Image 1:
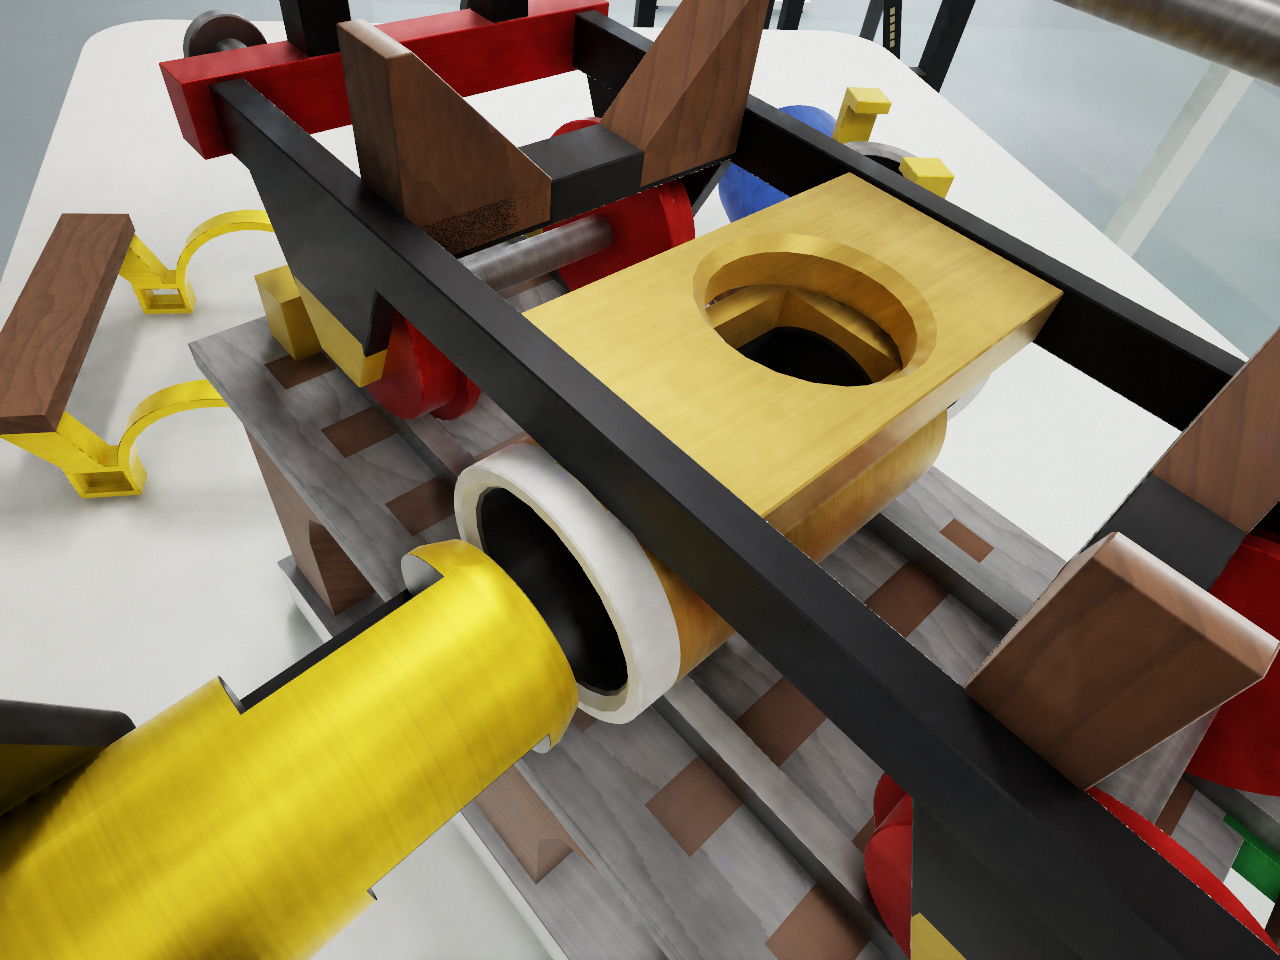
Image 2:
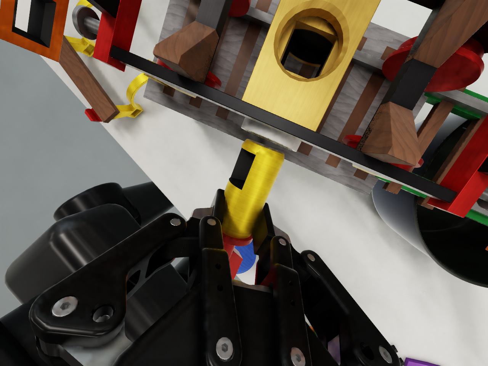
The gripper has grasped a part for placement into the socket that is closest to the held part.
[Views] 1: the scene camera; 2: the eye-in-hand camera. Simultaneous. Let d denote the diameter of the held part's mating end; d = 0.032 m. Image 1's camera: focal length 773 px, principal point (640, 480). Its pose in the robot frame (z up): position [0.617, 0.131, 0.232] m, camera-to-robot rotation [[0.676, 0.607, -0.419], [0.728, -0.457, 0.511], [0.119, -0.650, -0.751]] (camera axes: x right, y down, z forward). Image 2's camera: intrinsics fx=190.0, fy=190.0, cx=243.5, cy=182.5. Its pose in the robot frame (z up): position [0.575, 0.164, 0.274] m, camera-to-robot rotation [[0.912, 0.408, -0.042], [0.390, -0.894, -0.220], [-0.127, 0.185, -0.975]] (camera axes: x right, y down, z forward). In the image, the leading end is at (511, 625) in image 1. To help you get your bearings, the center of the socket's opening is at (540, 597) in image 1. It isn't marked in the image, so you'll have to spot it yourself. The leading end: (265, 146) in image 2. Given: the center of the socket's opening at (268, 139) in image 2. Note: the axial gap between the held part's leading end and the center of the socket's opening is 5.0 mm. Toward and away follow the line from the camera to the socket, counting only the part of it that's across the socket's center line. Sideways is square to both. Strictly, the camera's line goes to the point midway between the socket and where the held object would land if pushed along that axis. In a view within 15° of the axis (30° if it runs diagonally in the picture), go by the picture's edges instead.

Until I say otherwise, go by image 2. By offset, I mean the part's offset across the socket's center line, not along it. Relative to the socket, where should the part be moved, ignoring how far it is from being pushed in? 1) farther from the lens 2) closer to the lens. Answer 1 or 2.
2

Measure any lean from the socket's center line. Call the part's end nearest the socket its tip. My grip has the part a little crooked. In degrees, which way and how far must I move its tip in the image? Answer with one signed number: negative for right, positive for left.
-1.6°

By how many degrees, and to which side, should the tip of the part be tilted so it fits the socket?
1.6° to the right

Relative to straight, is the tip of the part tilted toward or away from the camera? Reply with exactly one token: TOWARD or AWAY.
TOWARD

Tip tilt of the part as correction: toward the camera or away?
As correction, the tip should be tilted 2.0° away from the camera.
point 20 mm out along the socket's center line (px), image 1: (413, 684)
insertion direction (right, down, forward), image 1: [0.73, -0.47, 0.50]
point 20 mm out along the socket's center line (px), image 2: (256, 166)
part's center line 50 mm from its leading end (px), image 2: (240, 207)
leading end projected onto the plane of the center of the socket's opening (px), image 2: (268, 139)
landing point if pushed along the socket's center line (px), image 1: (539, 606)

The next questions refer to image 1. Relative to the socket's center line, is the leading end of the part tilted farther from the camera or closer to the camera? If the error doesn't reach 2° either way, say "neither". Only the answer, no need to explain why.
neither
